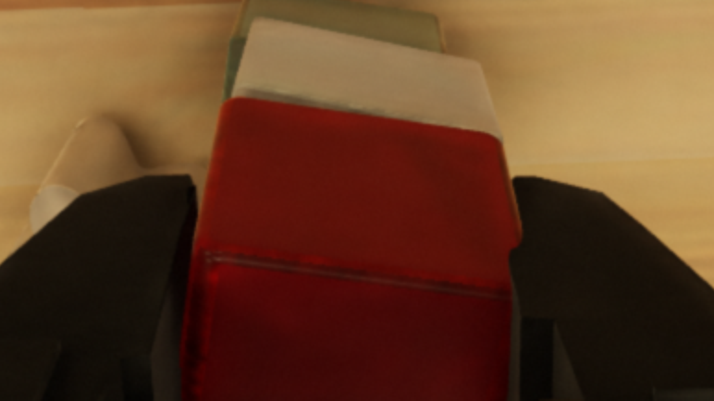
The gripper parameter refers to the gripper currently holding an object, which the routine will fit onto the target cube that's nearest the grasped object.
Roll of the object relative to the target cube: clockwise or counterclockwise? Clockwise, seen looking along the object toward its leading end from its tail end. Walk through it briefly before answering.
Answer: Across its leading end, its midline runs from (207, 214) to (473, 250)
Matched to the target cube, that would run from (208, 208) to (472, 255)
So it's rolled about 3° counterclockwise
=> counterclockwise

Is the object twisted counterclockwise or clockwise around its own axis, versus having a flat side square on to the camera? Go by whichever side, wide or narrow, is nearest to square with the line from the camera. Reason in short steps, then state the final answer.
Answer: Across its leading end, its midline runs from (207, 214) to (473, 250)
Square to the camera, that would run from (207, 230) to (476, 234)
So it's rolled about 8° clockwise
=> clockwise

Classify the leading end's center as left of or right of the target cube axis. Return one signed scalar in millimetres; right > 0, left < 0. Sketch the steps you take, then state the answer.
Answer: Leading end at (341, 232), target cube at (343, 231)
Gap along the axis ≈ 4.3 mm
Pushed straight on, it lands at (342, 216)
Its miss has a component of 1.1 px left
Scale that way ≈ 9.02 px/mm
Offset = 1.1 / 9.02 = 0.1 mm
=> -0.1

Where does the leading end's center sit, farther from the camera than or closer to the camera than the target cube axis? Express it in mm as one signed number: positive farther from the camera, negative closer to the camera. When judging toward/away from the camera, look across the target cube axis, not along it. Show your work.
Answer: Leading end at (341, 232), target cube at (343, 231)
Gap along the axis ≈ 4.3 mm
Pushed straight on, it lands at (342, 216)
Its miss has a component of 15.3 px closer to the camera
Scale that way ≈ 8.26 px/mm
Offset = 15.3 / 8.26 = 1.9 mm
=> -1.9

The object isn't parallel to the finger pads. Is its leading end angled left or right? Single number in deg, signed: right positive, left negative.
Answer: 0

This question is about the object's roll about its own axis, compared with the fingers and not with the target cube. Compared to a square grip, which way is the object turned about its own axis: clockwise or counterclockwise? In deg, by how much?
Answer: clockwise, 10°

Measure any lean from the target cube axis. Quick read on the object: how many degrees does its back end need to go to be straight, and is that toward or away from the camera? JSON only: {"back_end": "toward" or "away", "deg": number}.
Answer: {"back_end": "toward", "deg": 8}

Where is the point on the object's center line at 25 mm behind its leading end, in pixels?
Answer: (338, 382)
